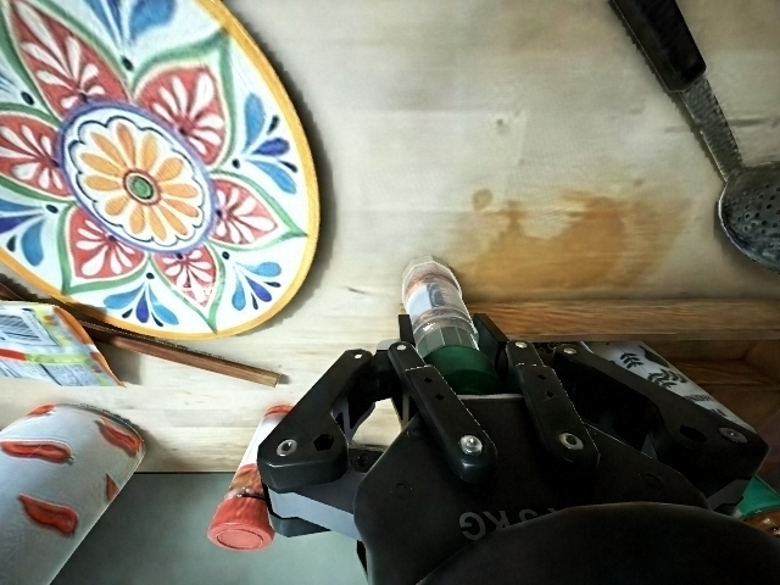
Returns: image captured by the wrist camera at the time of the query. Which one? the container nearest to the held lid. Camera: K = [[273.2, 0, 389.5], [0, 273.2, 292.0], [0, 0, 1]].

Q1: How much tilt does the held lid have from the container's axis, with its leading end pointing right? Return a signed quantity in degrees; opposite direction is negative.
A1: 1

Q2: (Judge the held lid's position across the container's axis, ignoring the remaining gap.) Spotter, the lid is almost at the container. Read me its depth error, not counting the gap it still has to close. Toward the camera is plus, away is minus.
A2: +2.3 mm

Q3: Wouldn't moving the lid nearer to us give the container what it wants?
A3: No
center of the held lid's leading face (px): (453, 375)
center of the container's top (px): (451, 367)
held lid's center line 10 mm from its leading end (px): (457, 391)
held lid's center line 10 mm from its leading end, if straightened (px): (457, 391)
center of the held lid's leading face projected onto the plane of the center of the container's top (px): (450, 364)
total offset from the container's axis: 2.4 mm
